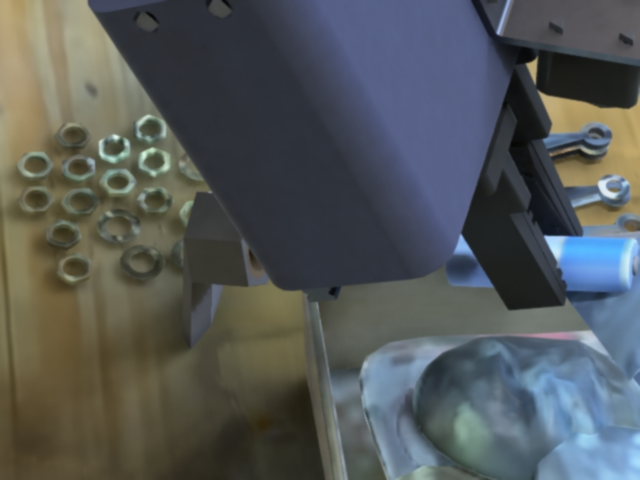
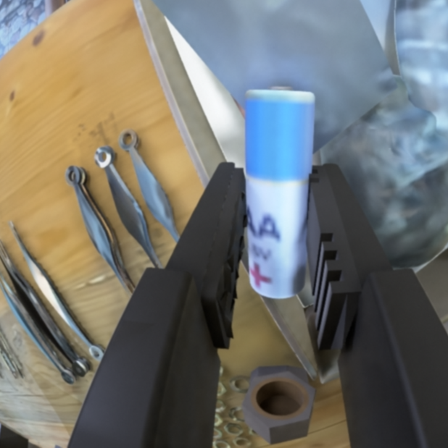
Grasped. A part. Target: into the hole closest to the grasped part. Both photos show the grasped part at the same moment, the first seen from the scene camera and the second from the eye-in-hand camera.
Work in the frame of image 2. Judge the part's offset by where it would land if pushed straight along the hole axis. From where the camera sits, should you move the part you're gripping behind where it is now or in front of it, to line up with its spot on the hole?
In front
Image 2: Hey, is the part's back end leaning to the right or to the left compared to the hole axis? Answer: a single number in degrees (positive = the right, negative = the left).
0
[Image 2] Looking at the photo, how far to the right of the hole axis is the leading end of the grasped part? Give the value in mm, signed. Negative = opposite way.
-0.4
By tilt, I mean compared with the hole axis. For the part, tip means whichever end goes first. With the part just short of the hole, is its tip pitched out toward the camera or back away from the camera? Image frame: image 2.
Back away from the camera
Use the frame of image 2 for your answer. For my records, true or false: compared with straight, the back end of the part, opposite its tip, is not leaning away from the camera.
True
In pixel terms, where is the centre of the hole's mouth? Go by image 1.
(260, 240)
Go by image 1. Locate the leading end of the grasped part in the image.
(452, 259)
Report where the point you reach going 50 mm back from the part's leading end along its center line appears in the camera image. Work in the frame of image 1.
(633, 266)
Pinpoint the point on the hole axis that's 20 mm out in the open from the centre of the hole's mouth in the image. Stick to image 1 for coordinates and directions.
(327, 245)
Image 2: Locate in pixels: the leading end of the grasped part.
(277, 284)
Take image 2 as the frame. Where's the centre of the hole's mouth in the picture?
(279, 397)
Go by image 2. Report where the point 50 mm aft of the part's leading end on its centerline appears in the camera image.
(280, 91)
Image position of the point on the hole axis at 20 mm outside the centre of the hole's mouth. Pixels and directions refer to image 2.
(279, 368)
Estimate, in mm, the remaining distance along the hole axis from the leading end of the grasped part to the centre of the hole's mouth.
55.6 mm
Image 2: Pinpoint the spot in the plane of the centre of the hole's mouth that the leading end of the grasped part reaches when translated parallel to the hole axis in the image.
(278, 393)
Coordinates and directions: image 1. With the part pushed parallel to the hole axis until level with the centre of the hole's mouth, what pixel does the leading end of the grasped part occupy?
(262, 245)
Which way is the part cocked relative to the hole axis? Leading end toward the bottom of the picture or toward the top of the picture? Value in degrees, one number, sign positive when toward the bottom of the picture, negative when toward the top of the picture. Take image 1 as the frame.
2
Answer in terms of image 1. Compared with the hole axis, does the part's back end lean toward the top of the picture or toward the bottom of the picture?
up
